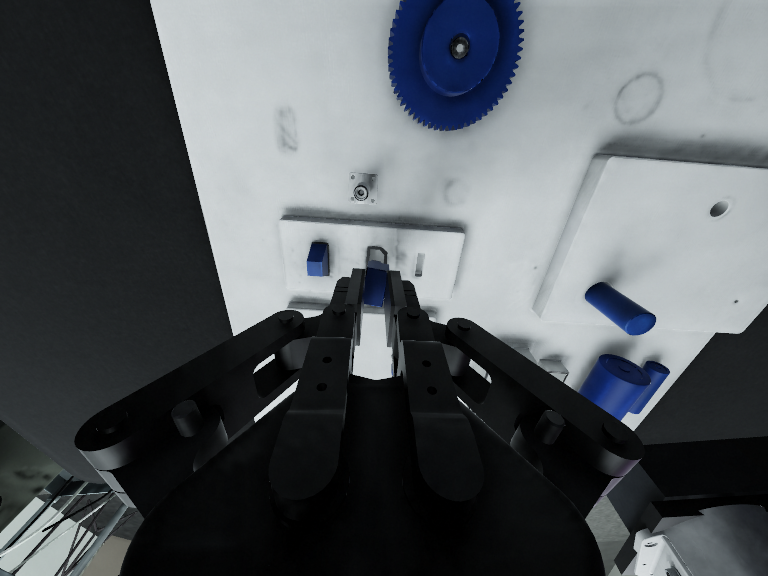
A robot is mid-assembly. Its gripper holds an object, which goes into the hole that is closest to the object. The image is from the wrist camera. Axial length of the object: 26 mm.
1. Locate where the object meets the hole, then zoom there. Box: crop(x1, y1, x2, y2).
crop(320, 220, 420, 320)
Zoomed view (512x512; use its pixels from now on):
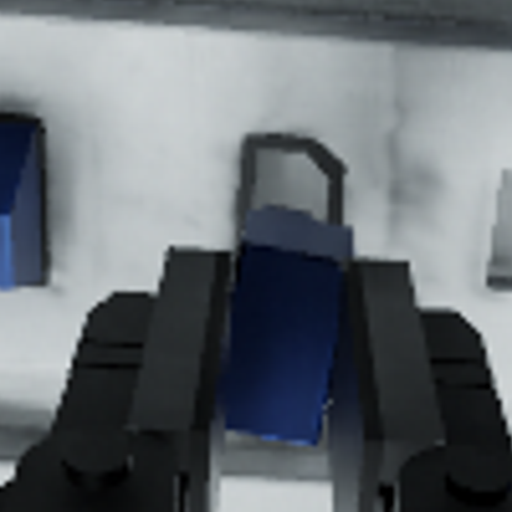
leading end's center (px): [286, 278]
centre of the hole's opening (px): [289, 218]
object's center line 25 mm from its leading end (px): [280, 346]
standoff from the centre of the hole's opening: 13 mm
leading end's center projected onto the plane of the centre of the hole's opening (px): [289, 235]

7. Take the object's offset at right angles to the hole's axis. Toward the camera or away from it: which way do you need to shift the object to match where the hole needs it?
Toward

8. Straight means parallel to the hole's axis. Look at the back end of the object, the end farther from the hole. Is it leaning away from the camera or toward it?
Toward it

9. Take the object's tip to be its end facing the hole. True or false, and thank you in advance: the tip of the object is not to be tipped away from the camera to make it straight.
True
